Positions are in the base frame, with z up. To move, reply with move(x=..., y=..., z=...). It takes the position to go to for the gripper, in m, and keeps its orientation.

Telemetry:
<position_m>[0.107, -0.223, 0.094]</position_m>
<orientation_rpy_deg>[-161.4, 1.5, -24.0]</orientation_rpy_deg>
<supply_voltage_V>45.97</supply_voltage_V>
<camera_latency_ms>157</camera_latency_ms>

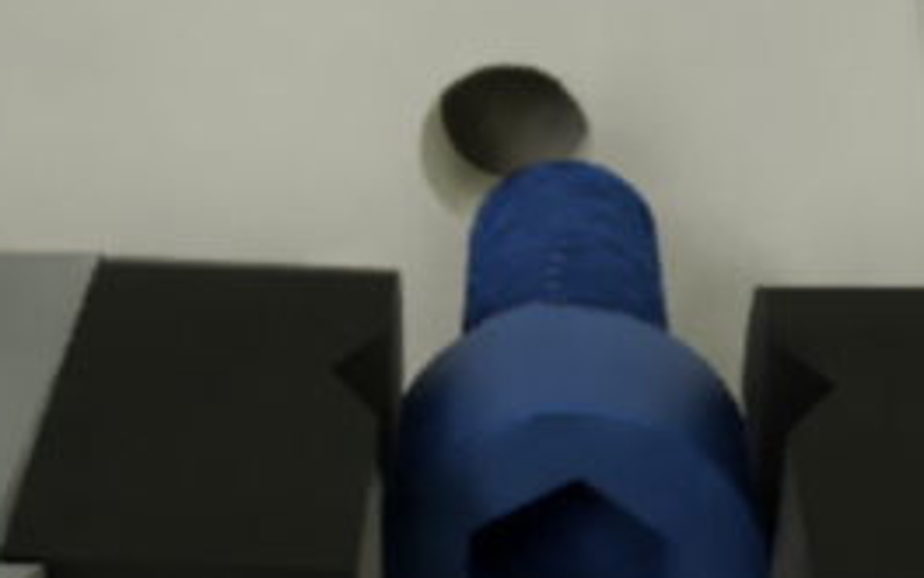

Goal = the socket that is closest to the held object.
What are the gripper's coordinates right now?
[0.107, -0.223, 0.094]

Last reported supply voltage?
45.97 V
